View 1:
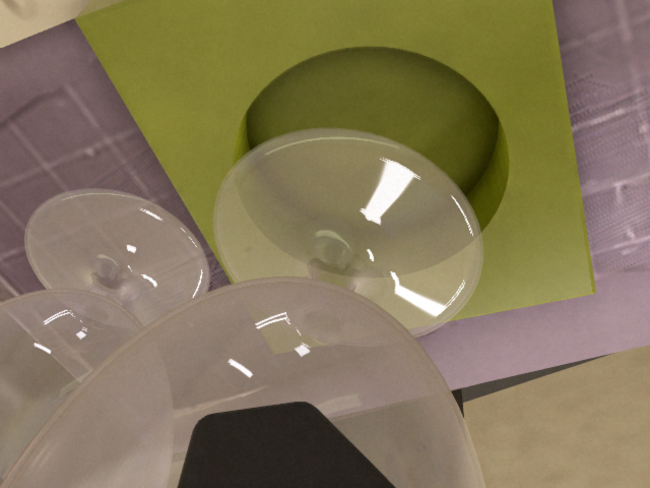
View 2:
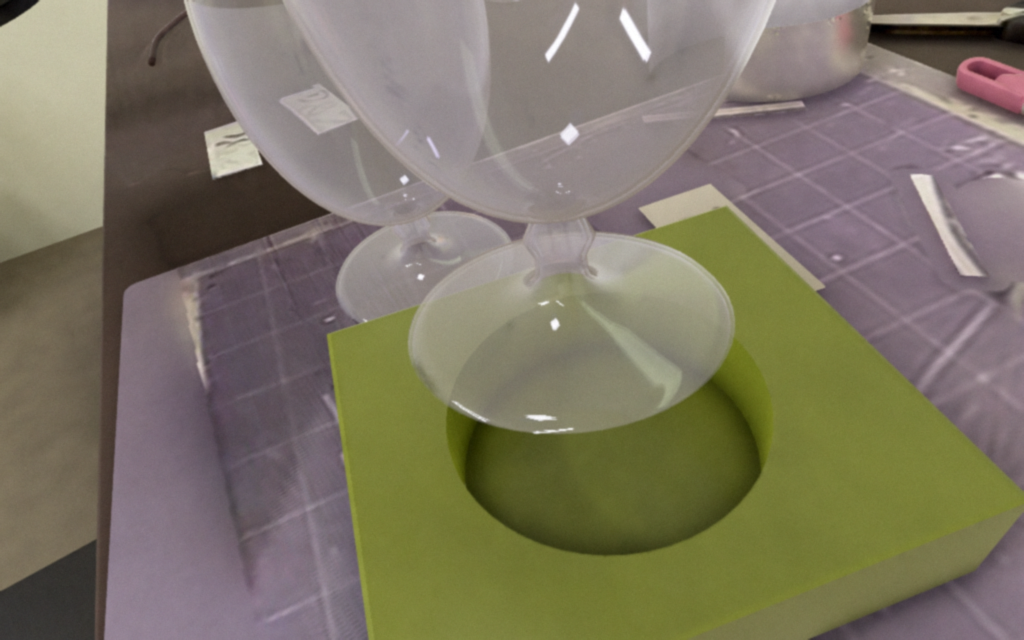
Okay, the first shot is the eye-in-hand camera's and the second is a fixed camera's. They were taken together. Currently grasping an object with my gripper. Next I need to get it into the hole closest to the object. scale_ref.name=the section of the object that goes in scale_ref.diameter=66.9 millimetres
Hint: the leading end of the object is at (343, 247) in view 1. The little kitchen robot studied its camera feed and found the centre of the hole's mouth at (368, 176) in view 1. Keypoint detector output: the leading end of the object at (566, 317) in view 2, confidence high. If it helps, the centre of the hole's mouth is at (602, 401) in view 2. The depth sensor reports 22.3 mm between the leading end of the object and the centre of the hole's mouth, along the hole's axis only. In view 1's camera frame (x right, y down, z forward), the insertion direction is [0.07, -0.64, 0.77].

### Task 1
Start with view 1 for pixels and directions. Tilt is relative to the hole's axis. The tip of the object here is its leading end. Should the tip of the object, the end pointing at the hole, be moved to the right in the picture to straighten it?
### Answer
No
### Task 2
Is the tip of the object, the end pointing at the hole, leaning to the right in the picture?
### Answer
Yes
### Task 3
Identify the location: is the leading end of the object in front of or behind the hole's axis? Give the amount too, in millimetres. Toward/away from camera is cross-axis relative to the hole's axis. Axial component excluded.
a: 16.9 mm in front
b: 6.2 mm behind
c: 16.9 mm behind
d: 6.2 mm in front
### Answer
b
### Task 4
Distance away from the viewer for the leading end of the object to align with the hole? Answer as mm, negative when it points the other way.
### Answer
-6.2
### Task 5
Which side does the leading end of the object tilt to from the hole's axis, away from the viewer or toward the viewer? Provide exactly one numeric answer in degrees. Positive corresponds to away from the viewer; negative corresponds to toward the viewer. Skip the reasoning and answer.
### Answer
1
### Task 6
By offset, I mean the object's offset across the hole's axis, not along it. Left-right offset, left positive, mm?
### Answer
5.2 mm
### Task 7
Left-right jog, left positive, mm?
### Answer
-5.2 mm
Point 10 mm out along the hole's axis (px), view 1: (367, 199)
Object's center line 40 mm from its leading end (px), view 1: (306, 370)
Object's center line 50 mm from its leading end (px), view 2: (544, 73)
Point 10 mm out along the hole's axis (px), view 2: (600, 372)
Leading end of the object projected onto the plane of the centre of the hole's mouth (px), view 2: (575, 384)
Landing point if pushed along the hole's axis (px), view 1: (348, 194)
